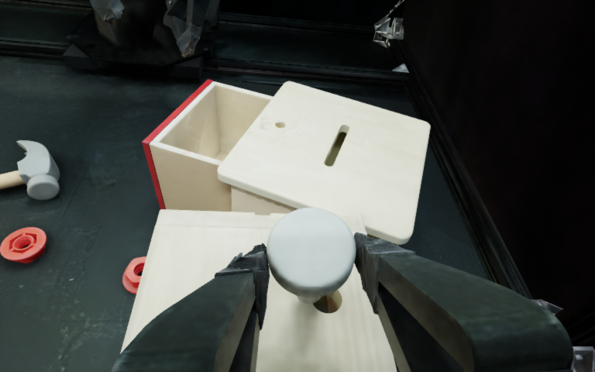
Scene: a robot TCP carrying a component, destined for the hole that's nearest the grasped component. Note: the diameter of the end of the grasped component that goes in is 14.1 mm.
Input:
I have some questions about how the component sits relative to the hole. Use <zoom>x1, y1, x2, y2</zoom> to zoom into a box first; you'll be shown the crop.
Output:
<zoom>230, 210, 370, 350</zoom>
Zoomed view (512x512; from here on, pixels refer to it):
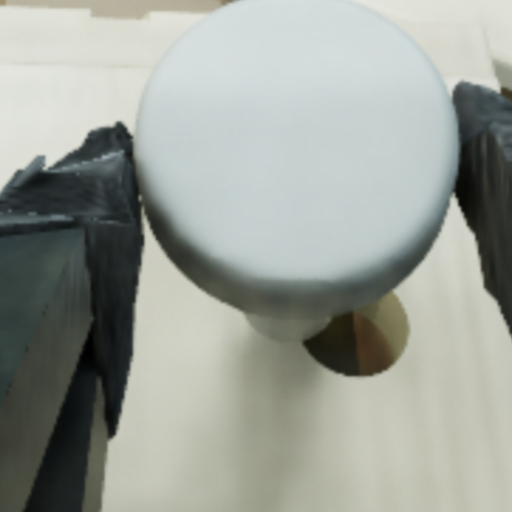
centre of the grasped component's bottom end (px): (288, 292)
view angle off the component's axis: 17°
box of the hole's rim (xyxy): [297, 270, 408, 377]
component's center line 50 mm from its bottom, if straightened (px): (350, 73)
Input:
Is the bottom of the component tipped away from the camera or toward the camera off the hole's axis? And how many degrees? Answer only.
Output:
away, 13°
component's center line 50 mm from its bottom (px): (295, 148)
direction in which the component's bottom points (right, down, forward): [0.01, 0.54, 0.84]
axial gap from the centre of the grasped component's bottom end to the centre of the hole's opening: 10.2 mm
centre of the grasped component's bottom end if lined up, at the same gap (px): (365, 287)
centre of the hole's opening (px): (352, 322)
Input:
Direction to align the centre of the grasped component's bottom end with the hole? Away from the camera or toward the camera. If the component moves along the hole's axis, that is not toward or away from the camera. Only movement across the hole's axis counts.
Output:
away
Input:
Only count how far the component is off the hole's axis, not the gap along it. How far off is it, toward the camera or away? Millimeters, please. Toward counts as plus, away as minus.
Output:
+4.8 mm
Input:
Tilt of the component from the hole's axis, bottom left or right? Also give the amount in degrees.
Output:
right, 3°
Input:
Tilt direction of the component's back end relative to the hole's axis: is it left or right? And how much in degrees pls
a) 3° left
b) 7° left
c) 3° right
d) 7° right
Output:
a
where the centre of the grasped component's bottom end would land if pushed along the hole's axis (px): (278, 327)
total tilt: 13°
